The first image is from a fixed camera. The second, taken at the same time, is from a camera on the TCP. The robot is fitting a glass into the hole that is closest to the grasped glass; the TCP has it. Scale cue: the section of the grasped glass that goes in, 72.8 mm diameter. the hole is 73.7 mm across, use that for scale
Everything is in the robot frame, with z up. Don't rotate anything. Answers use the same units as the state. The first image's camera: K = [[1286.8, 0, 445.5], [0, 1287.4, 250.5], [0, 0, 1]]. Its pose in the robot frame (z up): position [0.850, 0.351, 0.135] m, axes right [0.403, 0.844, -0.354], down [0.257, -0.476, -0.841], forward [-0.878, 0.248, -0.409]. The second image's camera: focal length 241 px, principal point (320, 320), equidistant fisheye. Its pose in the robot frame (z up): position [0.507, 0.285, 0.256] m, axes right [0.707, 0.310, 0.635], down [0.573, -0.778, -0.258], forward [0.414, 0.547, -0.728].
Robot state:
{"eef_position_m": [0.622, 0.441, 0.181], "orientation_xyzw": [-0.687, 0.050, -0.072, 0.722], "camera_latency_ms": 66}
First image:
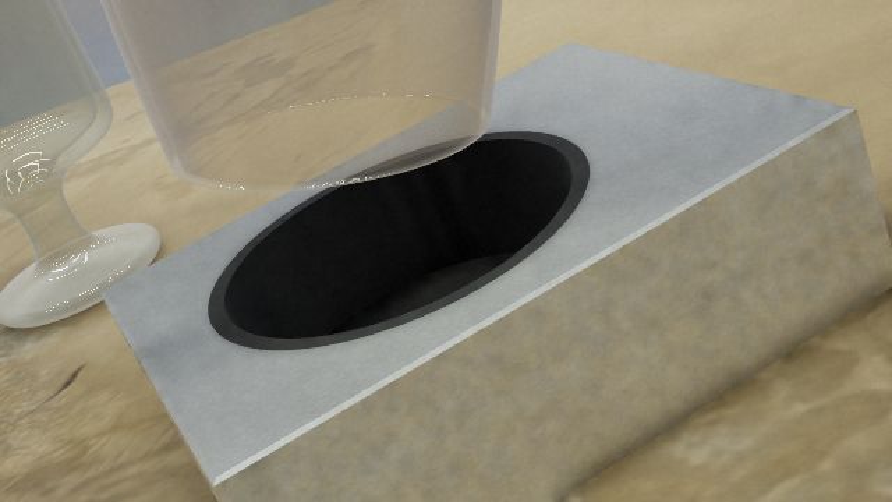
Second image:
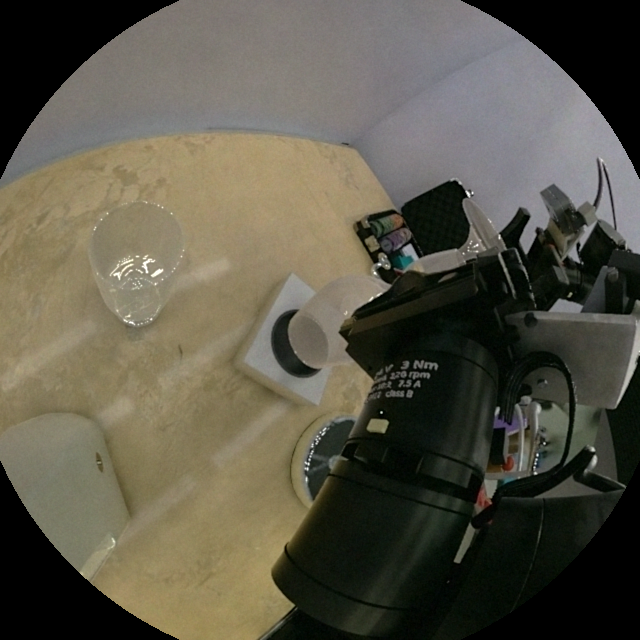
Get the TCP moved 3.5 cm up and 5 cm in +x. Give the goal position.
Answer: [0.672, 0.441, 0.216]

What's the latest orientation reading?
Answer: [-0.687, 0.050, -0.072, 0.722]
